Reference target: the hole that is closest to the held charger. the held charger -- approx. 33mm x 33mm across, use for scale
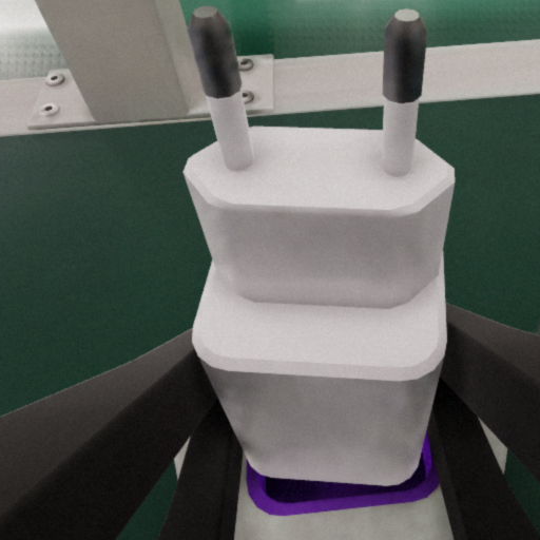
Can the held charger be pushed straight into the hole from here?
No. Twist the held charger 10 degrees counterclockwise, as seen from its back end. Then slide it straight in.
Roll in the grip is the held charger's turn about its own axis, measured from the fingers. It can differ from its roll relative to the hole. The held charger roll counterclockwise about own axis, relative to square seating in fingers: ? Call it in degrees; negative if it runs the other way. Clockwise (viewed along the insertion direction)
-9
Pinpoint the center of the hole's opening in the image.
[339, 409]
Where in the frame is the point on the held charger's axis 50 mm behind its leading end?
[323, 235]
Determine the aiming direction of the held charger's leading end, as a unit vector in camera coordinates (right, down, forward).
[0.02, 0.63, 0.78]
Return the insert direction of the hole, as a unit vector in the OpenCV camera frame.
[0.03, 0.61, 0.79]
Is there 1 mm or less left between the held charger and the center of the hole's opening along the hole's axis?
no
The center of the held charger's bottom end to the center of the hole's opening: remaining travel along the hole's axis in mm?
6.8 mm
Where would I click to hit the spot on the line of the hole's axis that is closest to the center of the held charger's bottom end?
[338, 396]
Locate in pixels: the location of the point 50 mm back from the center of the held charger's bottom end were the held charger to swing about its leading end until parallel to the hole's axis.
[321, 244]
